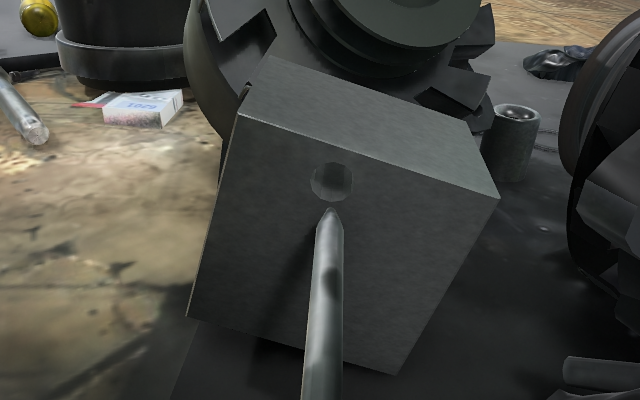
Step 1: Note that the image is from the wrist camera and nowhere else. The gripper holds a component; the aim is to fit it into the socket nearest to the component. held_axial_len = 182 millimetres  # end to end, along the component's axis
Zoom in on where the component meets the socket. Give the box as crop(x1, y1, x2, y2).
crop(260, 120, 440, 300)
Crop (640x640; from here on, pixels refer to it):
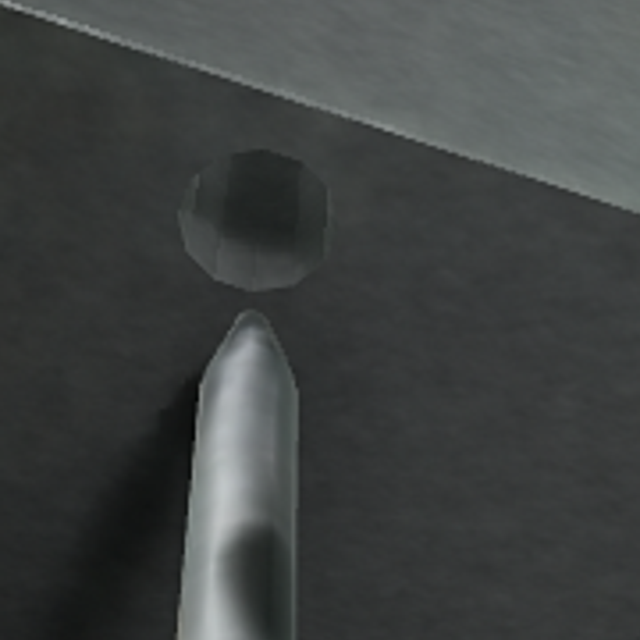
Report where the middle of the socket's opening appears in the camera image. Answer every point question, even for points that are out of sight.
(257,221)
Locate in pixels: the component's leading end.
(251,322)
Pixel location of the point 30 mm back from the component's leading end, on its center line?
(238,597)
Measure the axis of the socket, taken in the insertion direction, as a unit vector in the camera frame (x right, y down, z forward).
[0.07, -0.50, 0.86]
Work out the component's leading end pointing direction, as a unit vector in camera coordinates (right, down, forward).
[0.04, -0.49, 0.87]
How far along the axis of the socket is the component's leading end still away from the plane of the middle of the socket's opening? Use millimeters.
6 mm
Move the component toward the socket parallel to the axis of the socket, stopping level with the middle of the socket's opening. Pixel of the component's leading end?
(256,280)
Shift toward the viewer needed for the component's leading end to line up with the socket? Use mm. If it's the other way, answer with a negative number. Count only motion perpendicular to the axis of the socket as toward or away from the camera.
5
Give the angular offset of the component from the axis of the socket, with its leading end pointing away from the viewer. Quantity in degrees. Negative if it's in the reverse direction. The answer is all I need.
1
